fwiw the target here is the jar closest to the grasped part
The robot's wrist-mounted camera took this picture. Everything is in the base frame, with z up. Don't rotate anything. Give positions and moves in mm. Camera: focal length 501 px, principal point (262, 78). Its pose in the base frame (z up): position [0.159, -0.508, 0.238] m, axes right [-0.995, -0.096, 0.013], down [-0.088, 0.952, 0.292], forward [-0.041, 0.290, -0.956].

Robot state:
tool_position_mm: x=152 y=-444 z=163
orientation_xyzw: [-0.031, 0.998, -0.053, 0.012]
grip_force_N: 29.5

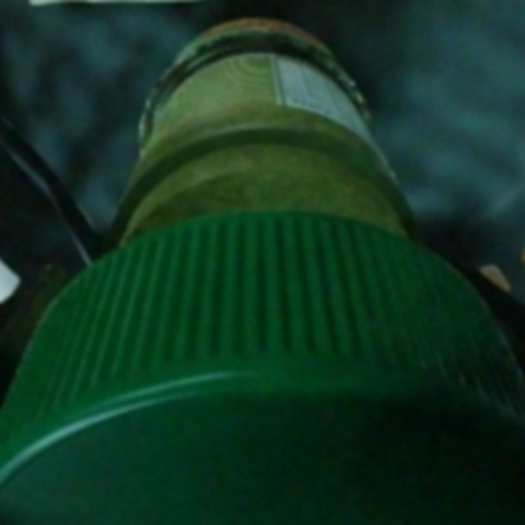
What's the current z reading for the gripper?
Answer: 163 mm
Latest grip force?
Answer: 29.5 N
